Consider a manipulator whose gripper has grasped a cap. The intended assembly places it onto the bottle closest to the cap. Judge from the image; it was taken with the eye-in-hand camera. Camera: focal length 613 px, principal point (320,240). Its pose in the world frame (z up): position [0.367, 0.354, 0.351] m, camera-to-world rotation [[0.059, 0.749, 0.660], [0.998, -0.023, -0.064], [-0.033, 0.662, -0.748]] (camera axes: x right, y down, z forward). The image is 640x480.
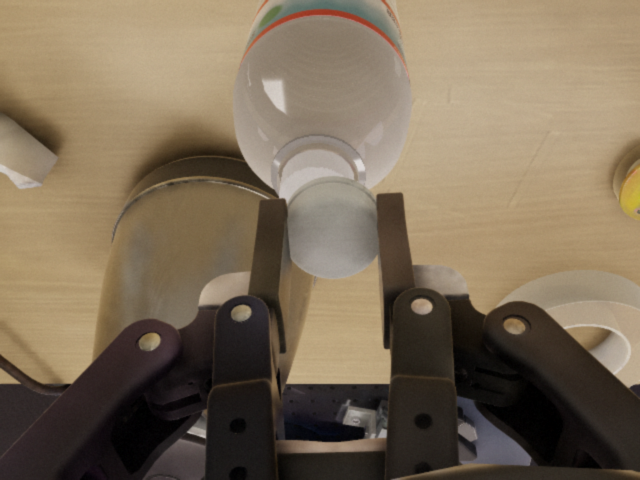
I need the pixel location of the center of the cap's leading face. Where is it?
(332,219)
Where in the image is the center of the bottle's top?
(316,198)
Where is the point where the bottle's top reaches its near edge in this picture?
(317,167)
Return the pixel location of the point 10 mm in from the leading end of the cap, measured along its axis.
(332,237)
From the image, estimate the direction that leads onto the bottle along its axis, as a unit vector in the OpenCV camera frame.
[0.03, -0.66, 0.75]
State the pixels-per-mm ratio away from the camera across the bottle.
2.7
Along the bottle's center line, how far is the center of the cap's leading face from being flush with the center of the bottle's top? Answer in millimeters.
6 mm
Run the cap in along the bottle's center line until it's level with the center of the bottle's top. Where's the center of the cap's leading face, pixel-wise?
(333,206)
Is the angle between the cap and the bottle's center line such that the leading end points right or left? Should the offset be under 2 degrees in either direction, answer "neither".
neither
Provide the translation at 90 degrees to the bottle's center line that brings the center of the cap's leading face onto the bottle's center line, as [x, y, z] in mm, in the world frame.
[-3.2, -4.6, 0.0]
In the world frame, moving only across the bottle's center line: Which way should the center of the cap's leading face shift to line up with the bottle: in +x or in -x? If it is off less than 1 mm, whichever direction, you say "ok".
-x
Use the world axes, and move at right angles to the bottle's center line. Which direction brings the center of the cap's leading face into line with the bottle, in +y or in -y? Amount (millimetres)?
5 mm -y
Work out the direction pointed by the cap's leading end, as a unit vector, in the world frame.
[0.16, -0.02, -0.99]
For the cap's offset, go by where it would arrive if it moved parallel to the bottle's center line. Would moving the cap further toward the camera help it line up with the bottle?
Yes
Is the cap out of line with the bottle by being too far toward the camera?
No
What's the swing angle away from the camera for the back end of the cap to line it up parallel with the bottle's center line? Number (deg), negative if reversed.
9
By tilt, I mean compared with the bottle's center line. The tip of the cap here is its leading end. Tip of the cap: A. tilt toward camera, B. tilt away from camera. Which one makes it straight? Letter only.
A
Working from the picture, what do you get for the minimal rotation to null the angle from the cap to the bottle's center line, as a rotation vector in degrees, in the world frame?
[1, 9, 0]
